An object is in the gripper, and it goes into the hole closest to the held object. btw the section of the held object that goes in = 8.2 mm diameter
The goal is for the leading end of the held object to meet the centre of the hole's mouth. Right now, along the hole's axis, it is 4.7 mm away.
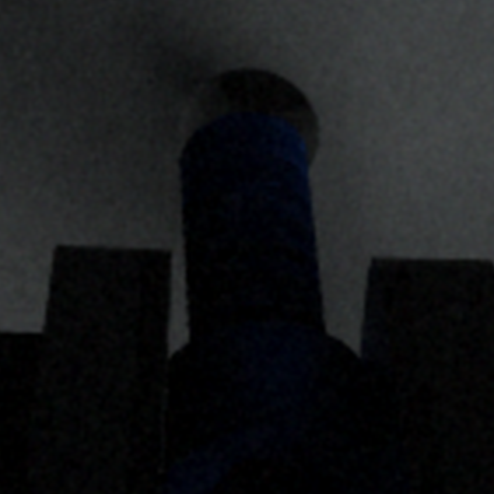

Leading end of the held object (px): (242, 155)
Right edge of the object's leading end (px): (305, 162)
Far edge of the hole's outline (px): (234, 191)
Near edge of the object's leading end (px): (259, 108)
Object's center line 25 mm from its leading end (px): (266, 455)
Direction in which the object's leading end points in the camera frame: [-0.01, -0.68, 0.73]
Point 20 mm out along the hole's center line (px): (214, 269)
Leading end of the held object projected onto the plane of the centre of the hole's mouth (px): (250, 126)
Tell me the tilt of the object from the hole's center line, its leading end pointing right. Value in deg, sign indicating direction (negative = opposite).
-12.7
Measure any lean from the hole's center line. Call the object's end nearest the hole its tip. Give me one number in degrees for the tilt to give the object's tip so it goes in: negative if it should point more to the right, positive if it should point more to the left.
-12.7°
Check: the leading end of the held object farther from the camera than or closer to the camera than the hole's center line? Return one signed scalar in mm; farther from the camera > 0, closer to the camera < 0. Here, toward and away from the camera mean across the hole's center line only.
-0.4
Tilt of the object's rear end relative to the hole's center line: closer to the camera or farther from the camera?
Farther
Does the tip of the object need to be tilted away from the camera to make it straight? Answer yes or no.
yes
